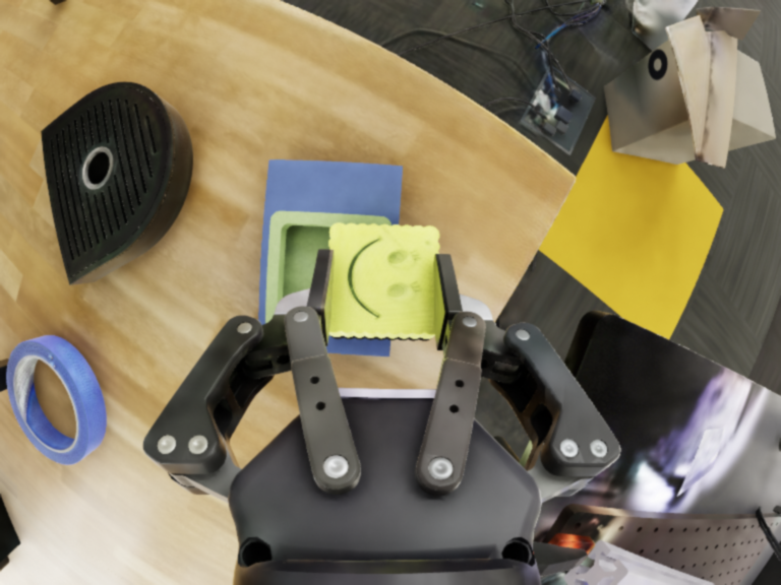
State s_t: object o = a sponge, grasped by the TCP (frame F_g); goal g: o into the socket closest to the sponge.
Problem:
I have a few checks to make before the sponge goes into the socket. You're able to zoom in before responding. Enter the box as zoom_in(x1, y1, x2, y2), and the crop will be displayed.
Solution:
zoom_in(270, 140, 630, 500)
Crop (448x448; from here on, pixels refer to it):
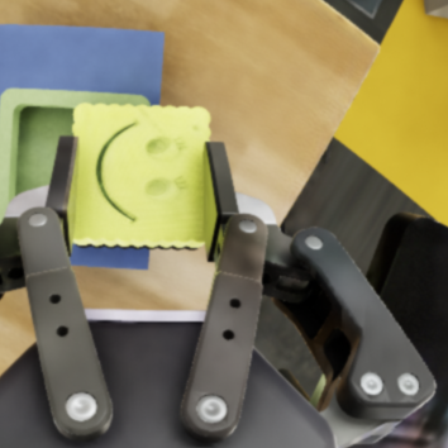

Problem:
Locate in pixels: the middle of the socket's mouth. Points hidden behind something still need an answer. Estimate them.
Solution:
(69, 167)

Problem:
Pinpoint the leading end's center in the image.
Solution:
(139, 185)

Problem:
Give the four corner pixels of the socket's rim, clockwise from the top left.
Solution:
(13, 103), (135, 109), (127, 232), (7, 224)

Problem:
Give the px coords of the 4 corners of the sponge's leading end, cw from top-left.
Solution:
(78, 124), (201, 127), (203, 250), (71, 247)

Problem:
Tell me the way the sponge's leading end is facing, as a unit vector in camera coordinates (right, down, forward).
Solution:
[-0.05, 0.25, 0.97]

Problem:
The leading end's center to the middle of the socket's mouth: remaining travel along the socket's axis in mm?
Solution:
Unclear from nearly end-on: probably 3 to 24 mm. A look from the side would help.

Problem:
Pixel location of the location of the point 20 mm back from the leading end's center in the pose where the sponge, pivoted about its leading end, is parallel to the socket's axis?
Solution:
(140, 190)

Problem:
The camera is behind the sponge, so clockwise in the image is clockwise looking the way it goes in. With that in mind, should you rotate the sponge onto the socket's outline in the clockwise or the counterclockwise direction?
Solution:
Rotate it in the clockwise direction.

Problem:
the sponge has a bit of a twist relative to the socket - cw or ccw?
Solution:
ccw

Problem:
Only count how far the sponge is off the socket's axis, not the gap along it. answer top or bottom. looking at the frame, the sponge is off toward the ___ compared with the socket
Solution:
bottom

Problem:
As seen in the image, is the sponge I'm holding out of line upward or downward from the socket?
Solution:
downward

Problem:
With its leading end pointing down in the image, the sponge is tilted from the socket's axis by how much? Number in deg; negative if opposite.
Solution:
19.9

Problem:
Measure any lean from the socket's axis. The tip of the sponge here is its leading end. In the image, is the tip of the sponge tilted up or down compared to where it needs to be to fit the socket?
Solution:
down

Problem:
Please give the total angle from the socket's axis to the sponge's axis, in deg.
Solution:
19.9 degrees
